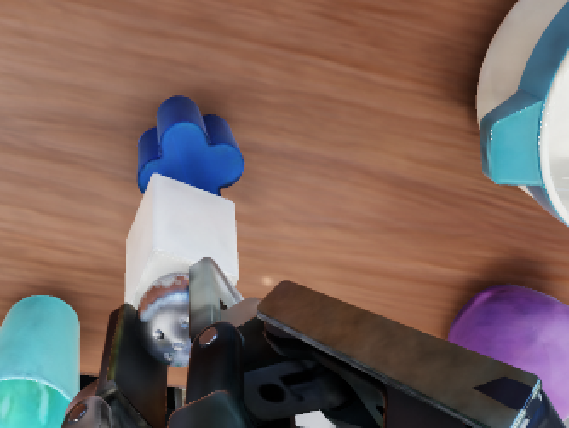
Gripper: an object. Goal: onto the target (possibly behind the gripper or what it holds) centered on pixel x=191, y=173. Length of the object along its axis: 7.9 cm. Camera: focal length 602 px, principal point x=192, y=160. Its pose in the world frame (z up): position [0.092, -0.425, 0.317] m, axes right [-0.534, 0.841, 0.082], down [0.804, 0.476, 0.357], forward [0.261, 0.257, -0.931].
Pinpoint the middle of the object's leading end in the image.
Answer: x=180, y=220
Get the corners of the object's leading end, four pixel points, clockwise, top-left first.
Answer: x=153, y=170, x=235, y=200, x=205, y=267, x=125, y=239
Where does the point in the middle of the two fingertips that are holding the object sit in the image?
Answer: x=178, y=308
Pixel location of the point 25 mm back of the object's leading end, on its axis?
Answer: x=179, y=250
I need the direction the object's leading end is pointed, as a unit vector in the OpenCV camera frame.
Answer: [-0.01, -0.33, 0.94]
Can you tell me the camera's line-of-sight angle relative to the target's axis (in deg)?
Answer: 22.7
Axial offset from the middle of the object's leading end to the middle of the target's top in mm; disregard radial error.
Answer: 8.8 mm
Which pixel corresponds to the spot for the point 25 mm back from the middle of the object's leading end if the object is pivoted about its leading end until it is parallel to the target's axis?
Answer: x=184, y=252
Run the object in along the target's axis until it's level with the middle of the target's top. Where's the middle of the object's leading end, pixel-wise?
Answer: x=178, y=210
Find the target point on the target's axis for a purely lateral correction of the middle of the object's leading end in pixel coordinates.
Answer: x=192, y=181
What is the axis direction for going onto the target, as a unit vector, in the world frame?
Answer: [0.00, 0.00, -1.00]
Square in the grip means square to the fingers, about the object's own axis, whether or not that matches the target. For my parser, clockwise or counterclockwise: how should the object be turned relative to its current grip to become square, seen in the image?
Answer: clockwise
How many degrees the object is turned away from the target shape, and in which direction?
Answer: 10.6° counterclockwise
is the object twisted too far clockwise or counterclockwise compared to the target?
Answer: counterclockwise
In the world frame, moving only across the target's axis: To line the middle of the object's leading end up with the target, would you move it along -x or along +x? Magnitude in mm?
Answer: 16.6 mm -x
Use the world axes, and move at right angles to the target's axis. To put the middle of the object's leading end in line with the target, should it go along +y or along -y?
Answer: -y
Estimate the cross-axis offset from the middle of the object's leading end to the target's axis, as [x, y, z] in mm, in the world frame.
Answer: [-16.6, -4.5, 0.0]
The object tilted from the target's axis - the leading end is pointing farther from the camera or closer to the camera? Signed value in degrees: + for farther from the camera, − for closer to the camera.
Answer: 2.2
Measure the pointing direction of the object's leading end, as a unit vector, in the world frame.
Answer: [-0.01, 0.07, -1.00]
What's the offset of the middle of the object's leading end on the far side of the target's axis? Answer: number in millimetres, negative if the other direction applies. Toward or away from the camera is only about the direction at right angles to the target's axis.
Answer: 15.5
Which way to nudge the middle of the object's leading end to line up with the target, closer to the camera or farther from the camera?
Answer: Closer
